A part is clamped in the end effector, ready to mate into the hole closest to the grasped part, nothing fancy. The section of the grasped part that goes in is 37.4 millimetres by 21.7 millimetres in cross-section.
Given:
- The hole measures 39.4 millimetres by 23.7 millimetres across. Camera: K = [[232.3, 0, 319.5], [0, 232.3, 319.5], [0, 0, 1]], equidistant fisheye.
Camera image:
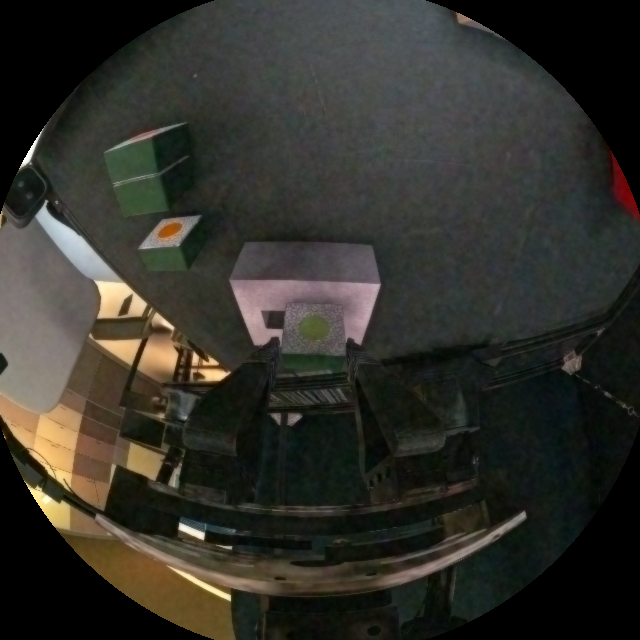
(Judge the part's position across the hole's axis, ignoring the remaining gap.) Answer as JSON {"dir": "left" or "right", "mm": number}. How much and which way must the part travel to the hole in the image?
{"dir": "left", "mm": 16.8}
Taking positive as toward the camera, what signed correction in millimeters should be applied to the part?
-14.6 mm
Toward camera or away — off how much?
14.6 mm toward the camera.
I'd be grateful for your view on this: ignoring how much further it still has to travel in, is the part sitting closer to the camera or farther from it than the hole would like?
closer
